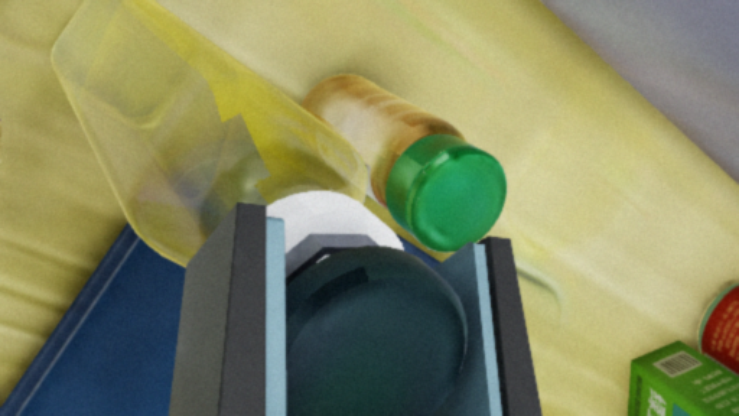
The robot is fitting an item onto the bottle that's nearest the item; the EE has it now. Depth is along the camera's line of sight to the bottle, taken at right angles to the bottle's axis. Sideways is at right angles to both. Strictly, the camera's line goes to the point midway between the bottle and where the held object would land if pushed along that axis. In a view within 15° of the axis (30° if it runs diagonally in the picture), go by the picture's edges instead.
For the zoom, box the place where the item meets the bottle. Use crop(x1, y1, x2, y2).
crop(190, 136, 470, 416)
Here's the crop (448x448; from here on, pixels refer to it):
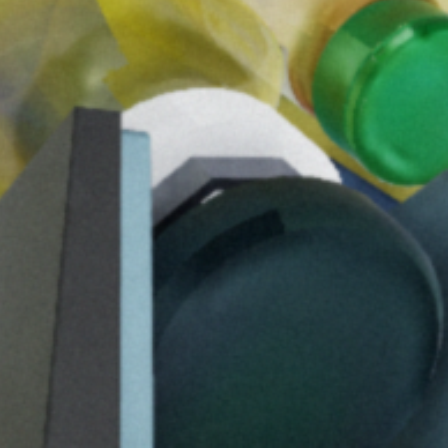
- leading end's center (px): (263, 326)
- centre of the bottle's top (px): (235, 291)
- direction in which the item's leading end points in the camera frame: [-0.36, -0.30, 0.88]
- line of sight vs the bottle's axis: 38 degrees
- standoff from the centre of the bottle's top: 6.8 mm
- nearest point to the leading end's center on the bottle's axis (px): (264, 324)
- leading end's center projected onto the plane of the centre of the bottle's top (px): (235, 292)
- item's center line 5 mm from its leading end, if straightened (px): (286, 352)

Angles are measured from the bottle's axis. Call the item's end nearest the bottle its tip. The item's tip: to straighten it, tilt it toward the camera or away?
Toward, by 6°.

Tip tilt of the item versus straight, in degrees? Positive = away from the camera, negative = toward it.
+6°

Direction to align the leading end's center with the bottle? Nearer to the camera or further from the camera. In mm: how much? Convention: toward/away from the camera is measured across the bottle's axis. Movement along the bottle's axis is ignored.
nearer, 0.1 mm
